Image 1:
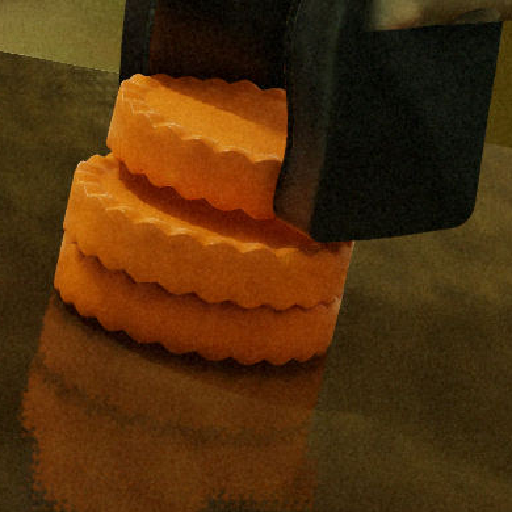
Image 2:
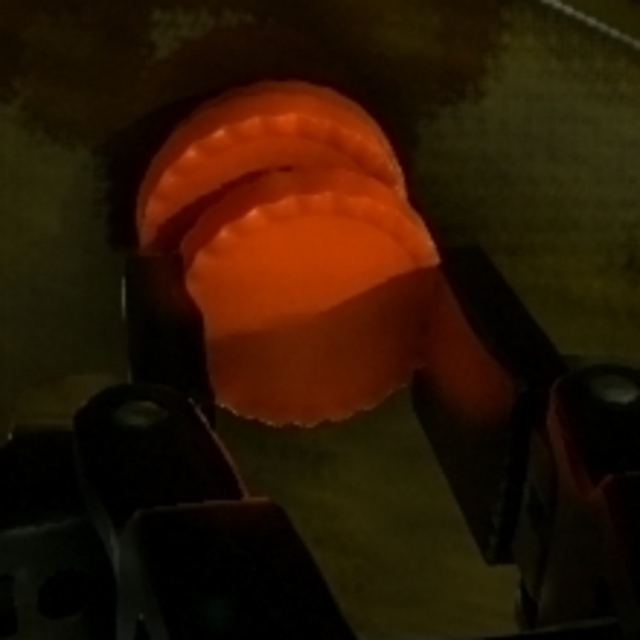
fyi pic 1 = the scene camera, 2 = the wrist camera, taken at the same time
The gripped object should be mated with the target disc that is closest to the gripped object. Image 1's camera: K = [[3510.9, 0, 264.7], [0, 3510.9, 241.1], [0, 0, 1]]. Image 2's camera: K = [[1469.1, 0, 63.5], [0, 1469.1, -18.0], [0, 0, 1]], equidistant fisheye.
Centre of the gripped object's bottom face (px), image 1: (244, 176)
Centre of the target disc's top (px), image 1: (216, 198)
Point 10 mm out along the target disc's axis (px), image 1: (236, 113)
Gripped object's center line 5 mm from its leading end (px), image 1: (255, 134)
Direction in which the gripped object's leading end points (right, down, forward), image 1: [-0.24, 0.93, 0.28]
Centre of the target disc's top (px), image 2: (275, 239)
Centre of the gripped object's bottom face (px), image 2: (303, 284)
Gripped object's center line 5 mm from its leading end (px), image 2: (309, 307)
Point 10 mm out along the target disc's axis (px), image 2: (288, 283)
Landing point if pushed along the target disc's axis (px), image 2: (301, 278)
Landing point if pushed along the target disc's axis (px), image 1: (241, 189)
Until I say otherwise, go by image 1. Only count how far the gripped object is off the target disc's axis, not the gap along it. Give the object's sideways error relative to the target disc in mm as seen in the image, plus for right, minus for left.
+2.4 mm
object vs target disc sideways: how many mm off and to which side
2.4 mm, right
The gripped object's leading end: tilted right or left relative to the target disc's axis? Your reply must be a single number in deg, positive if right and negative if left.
-1.1
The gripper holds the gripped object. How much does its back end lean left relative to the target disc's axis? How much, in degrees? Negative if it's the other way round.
-1.1
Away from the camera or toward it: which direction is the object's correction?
Toward the camera.
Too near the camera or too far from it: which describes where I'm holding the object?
Too far from it.
